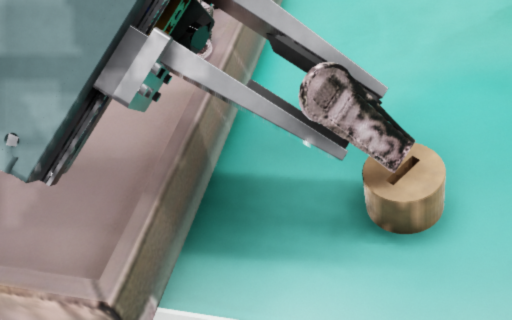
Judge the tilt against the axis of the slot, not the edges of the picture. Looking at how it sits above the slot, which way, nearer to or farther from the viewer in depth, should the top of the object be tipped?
Away from the viewer
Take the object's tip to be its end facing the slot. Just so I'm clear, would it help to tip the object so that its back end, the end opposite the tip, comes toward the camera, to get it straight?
No
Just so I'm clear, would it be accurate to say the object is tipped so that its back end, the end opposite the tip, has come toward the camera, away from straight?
Yes
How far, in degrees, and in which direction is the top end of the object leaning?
30° to the left
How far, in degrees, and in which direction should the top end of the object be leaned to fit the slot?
30° to the right
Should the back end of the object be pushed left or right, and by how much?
Right, 30°
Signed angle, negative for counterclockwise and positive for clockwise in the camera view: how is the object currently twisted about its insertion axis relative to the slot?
3°
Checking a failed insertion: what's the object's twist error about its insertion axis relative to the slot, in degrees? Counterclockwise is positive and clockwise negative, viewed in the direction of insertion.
-3°
